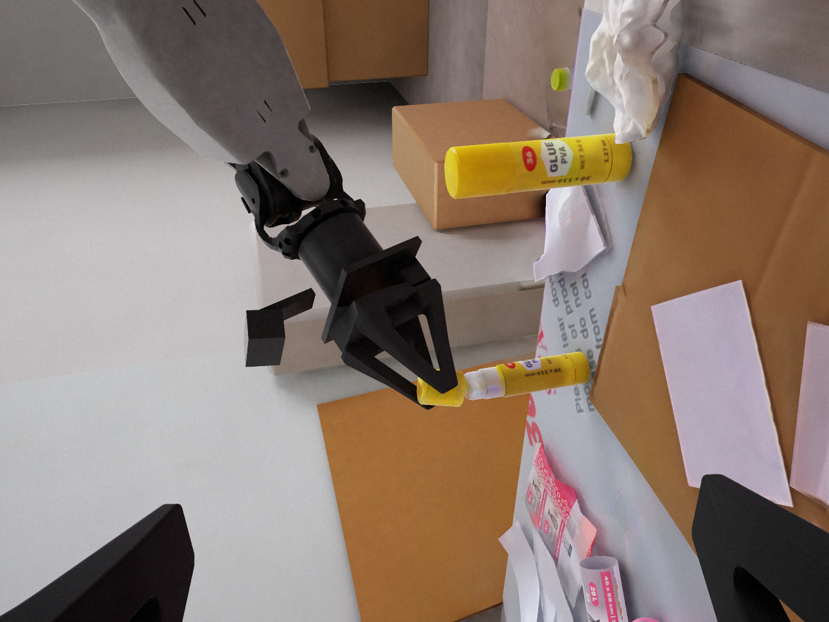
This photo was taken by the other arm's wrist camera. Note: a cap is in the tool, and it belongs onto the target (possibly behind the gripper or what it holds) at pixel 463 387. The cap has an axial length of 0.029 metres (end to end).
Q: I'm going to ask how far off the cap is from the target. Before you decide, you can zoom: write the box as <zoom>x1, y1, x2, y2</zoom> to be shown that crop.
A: <zoom>400, 340, 500, 440</zoom>
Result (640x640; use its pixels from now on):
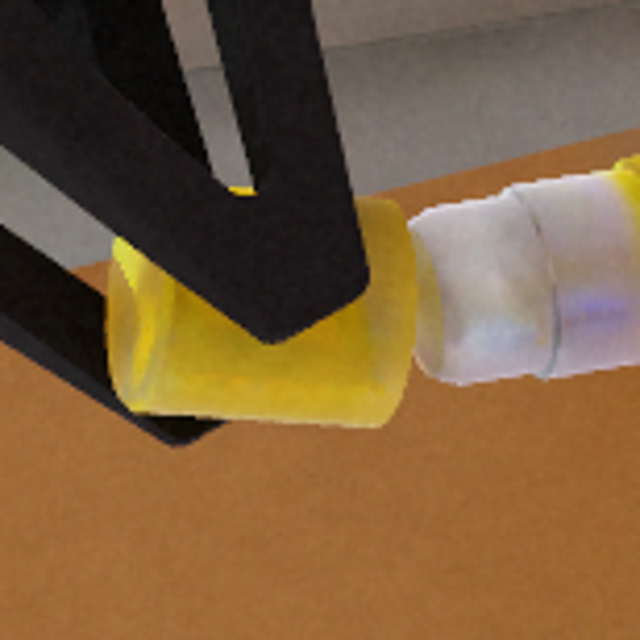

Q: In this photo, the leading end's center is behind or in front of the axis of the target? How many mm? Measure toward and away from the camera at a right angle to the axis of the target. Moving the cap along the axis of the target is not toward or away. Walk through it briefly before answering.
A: Leading end at [380, 313], target at [407, 303]
Gap along the axis ≈ 5.3 mm
Pushed straight on, it lands at [424, 305]
Its miss has a component of 17.2 px toward the viewer
Scale that way ≈ 2.37 px/mm
Offset = 17.2 / 2.37 = 7.3 mm
=> In front, 7.3 mm

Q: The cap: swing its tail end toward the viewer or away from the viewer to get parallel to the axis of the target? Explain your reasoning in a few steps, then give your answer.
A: If it were straight, the cap would be seen about 75° from end-on
It's seen about 72° from end-on
Its tail end leans 75 - 72 = 3° toward the viewer, so its leading end points away from the viewer
=> Away

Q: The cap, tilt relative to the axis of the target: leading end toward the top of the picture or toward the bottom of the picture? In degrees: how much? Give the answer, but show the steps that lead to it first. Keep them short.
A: Leading end at [380, 313]
20 mm back along its center line: [211, 300]
If it were straight, that would be at [211, 342]
The difference has a component of 41.0 px toward the top of the picture
At about 8.97 px/mm, that's 41.0 / 8.97 = 4.6 mm
Its tail end leans asin(4.6 / 20) = 13° that way, so its leading end points toward the bottom of the picture
=> Down, 13°

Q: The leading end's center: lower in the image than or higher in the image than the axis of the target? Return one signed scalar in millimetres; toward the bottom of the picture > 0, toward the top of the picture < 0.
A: 0.6
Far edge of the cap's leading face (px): [345, 317]
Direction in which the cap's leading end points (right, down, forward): [0.97, 0.10, 0.24]
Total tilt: 14°
